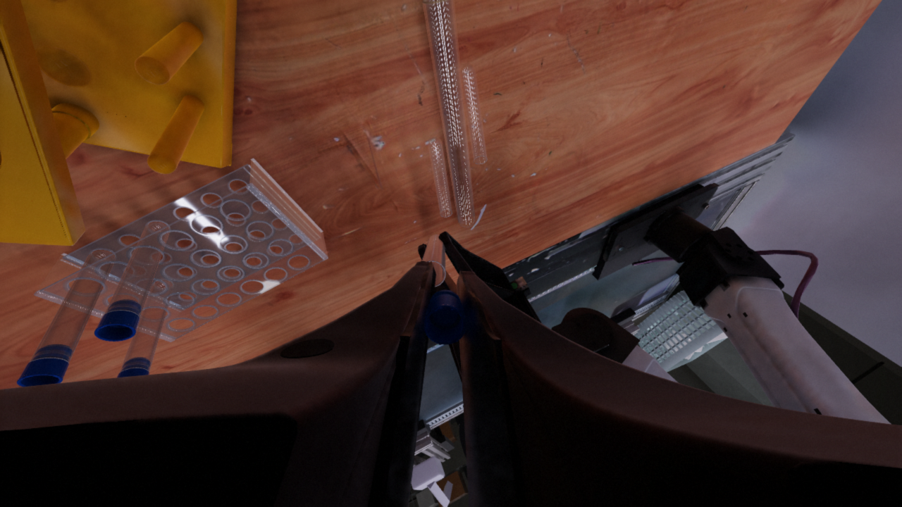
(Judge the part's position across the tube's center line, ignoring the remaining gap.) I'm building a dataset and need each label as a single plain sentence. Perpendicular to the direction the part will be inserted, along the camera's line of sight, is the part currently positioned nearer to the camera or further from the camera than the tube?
It is positioned further from the camera.
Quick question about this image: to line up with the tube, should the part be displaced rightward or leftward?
It should be displaced leftward.
